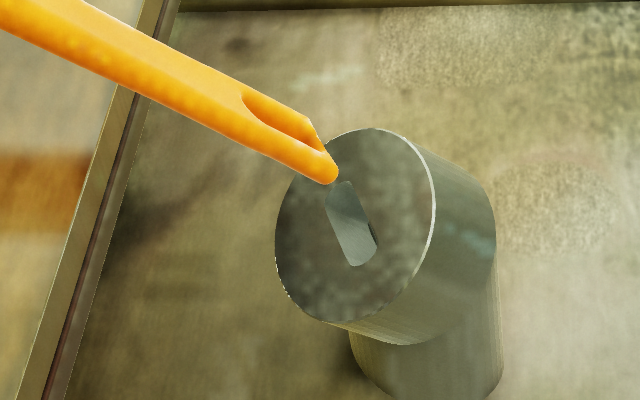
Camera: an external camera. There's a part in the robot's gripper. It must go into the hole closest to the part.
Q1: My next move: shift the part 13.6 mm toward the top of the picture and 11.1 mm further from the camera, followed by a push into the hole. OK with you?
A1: Not yet. That move goes the wrong way. Roll the part 6° clockwise, as seen from its tail end. Shift the part 13.6 mm toward the bottom of the picture and 11.1 mm further from the camera. Then guide it straight in.
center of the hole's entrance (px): (350, 223)
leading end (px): (318, 153)
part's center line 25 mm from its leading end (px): (254, 122)
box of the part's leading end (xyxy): [298, 120, 341, 185]
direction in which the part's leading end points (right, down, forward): [0.61, 0.27, 0.75]
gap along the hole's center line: 34.5 mm
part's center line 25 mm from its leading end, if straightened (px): (253, 122)
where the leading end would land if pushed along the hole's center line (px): (398, 190)
